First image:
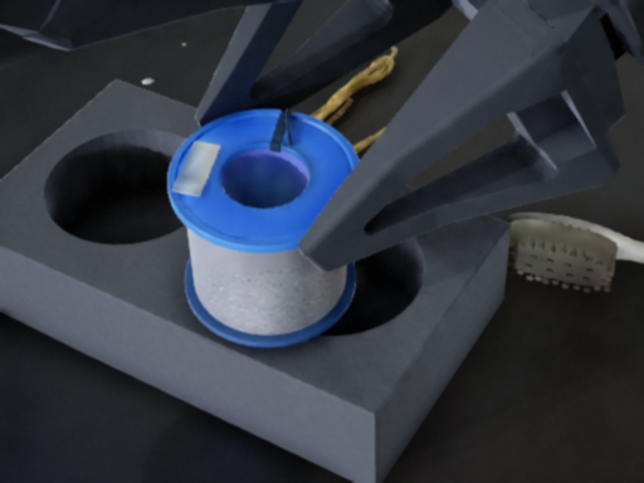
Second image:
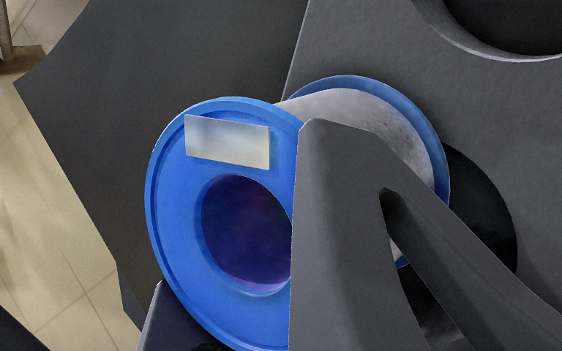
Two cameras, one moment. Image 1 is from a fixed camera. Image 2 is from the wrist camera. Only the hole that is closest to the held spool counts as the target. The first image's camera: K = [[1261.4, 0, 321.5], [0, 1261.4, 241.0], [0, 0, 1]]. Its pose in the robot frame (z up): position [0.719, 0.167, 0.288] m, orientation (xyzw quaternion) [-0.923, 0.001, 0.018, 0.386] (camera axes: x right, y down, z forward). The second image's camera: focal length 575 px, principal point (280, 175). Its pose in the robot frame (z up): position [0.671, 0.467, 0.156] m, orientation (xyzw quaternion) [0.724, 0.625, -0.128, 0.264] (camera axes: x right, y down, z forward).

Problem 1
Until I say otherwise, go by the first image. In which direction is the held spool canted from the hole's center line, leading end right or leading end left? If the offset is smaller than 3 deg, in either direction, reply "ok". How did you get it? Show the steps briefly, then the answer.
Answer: Leading end at (270, 279)
30 mm back along its center line: (266, 205)
If it were straight, that would be at (263, 200)
The difference has a component of 2.9 px right
At about 3.86 px/mm, that's 2.9 / 3.86 = 0.8 mm
Its rear end leans asin(0.8 / 30) = 2° that way, so its leading end points left
=> ok

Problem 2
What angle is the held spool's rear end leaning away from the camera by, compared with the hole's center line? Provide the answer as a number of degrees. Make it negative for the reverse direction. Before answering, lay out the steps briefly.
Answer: Leading end at (270, 279)
30 mm back along its center line: (266, 205)
If it were straight, that would be at (263, 200)
The difference has a component of 5.4 px towards the camera
At about 2.62 px/mm, that's 5.4 / 2.62 = 2.1 mm
Its rear end leans asin(2.1 / 30) = 4° that way, so its leading end points away from the camera
=> -4

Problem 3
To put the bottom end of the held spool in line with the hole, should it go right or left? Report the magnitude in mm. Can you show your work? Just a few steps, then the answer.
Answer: Leading end at (270, 279), hole at (332, 266)
Gap along the axis ≈ 3.0 mm
Pushed straight in, it lands at (271, 287)
Its miss has a component of 62.5 px left
Scale that way ≈ 3.57 px/mm
Offset = 62.5 / 3.57 = 17.5 mm
=> Right, 17.5 mm

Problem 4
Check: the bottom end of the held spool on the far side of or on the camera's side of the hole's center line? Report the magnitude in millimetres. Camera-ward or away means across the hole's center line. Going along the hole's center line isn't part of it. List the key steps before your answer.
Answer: The first image: leading end at (270, 279), hole at (332, 266)
The second image: leading end at (351, 176), hole at (398, 241)
Let g be the gap along the axis, d the offset away from the first image's camera, and s the offset to the right in the first image
s ≈ -17.5 mm
In the first image it looks -3.1 mm out along the axis: 0.7 g + 0.72 d + 0.03 s = -3.1
In the second image it looks -2.3 mm out along the axis: 0.47 g - 0.74 d + 0.49 s = -2.3
Solving: g = 3.1 mm, d = -6.5 mm
=> Camera's side, 6.5 mm
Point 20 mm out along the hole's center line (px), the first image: (330, 214)
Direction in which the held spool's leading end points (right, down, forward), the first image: [0.00, 0.66, 0.75]
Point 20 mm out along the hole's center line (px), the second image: (365, 272)
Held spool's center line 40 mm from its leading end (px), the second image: (246, 234)
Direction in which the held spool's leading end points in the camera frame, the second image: [0.56, -0.26, 0.79]
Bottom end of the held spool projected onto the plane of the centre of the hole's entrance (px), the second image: (356, 173)
